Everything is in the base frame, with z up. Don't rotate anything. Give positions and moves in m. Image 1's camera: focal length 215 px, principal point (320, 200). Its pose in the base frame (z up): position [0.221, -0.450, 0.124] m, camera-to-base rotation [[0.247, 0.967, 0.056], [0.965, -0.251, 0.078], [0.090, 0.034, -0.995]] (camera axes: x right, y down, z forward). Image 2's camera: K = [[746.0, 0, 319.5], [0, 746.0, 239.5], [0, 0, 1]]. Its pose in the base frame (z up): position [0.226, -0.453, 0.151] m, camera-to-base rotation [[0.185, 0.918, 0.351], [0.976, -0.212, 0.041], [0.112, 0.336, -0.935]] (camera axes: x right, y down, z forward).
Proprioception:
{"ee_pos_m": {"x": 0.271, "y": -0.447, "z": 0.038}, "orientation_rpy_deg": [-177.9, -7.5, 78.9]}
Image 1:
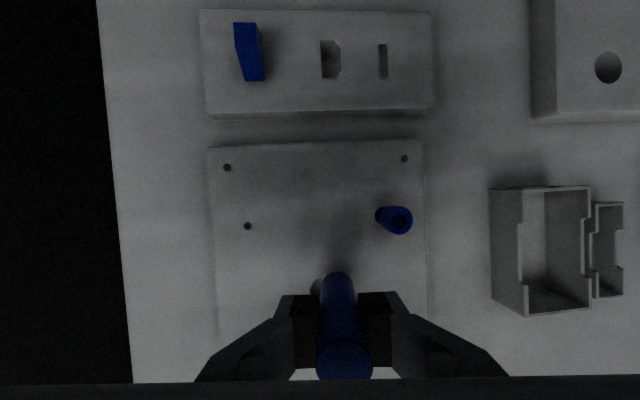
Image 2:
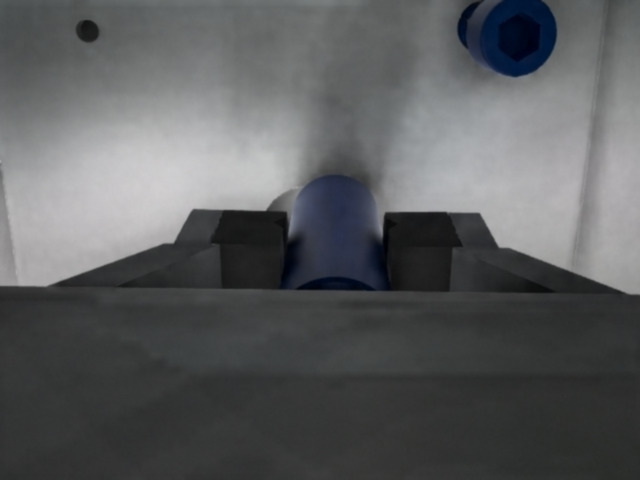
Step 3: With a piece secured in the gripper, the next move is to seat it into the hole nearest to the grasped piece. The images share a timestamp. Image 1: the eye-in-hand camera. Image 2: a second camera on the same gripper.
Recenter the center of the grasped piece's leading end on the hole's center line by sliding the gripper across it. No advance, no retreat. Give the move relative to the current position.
{"x": 0.003, "y": -0.006, "z": 0.000}

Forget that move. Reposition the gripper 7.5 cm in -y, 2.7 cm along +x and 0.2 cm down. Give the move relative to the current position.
{"x": 0.027, "y": -0.075, "z": -0.002}

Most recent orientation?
[-177.9, -7.5, 78.9]
